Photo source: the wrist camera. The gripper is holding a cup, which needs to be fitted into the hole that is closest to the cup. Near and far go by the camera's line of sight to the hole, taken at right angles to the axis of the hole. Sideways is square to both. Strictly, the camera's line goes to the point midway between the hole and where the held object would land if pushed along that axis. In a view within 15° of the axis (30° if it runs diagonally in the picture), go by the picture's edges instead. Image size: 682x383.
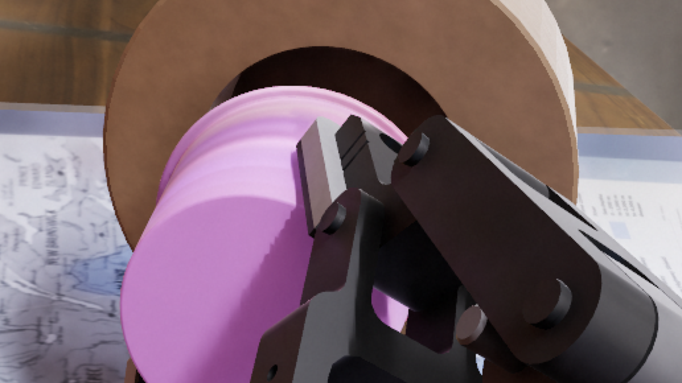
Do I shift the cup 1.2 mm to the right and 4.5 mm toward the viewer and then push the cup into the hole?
No. Swing the cup's back end 6° away from the viewer, pivoting on its leading end. Then make that move, and guide it straight in.
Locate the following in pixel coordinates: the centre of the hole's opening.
(326, 181)
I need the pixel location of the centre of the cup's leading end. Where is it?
(297, 226)
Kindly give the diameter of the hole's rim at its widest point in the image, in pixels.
275 px
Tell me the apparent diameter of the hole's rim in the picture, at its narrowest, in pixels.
249 px
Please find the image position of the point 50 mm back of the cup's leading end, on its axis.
(255, 316)
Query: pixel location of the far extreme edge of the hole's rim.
(272, 284)
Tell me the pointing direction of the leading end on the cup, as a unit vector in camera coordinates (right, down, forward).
[0.20, -0.36, 0.91]
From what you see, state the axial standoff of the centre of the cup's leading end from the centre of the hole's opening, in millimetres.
20.0 mm
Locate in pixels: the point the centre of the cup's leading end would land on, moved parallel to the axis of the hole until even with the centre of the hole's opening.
(314, 193)
